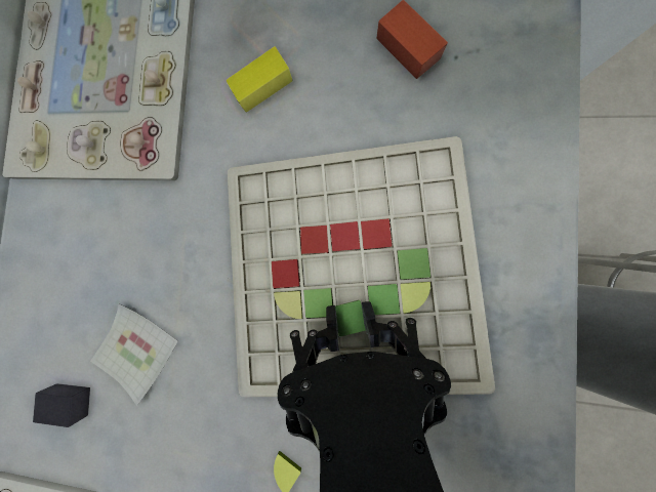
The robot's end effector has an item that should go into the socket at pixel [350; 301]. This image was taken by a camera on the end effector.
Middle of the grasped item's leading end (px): (349, 317)
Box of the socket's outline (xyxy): [334, 285, 367, 317]
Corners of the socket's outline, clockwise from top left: (334, 287), (364, 285), (367, 315), (337, 317)
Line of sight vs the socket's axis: 13°
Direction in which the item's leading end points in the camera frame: [0.05, 0.10, 0.99]
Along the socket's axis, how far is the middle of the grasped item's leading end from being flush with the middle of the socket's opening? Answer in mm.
Unclear from nearly end-on: roughly 0 to 17 mm. A side view would help.
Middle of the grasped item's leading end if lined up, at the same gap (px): (350, 302)
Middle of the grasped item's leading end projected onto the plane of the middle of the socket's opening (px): (349, 316)
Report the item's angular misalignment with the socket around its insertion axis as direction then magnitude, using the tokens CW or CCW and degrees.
CCW 10
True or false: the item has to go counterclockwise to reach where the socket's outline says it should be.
False.
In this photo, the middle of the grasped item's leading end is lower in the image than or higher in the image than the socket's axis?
Lower
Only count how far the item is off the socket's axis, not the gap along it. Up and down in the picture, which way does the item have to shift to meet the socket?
Up
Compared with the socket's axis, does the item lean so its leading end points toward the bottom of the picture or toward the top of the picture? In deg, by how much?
Can't tell exactly from this view: probably between 3° up and 33° down. A closer look or another angle would help.
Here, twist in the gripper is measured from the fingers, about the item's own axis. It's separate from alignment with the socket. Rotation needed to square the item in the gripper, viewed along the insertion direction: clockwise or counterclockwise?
Clockwise
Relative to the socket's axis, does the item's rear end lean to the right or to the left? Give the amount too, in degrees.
Hard to tell from this view: probably between 5° left and 31° right. A closer look or another angle would help.
